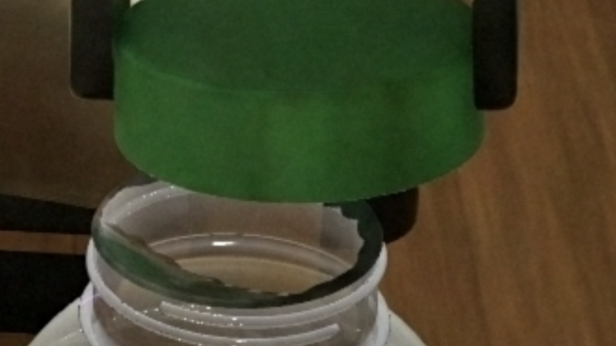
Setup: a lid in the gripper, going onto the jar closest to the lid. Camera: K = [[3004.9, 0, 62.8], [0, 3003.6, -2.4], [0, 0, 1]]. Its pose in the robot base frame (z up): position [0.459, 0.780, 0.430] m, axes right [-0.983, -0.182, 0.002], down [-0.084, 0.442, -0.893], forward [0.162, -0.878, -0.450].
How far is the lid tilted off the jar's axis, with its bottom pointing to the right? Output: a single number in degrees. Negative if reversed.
3
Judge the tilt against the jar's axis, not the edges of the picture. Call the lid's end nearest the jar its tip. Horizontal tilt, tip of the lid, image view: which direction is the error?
Right
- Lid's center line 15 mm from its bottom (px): (298, 43)
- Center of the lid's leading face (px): (299, 129)
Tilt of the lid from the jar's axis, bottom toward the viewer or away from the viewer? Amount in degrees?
Toward, 7°
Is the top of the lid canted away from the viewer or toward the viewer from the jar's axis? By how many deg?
Away, 7°
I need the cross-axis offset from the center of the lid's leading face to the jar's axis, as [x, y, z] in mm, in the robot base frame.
[9.7, 1.4, 0.0]
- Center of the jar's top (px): (236, 226)
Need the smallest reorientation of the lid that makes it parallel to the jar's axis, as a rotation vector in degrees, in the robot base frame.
[-6, -4, 0]
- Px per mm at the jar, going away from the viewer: 3.1
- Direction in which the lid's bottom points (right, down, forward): [0.04, 0.94, 0.34]
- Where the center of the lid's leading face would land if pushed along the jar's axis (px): (295, 228)
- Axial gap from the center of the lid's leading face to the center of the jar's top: 18.8 mm
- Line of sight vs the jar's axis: 59°
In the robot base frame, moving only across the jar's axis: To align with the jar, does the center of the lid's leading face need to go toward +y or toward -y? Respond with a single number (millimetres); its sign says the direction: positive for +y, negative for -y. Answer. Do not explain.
1.4
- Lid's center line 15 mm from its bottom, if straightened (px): (302, 48)
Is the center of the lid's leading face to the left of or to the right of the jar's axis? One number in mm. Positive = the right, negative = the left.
9.8
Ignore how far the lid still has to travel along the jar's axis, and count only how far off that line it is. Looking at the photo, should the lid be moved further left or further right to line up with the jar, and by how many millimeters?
Further left, 9.8 mm
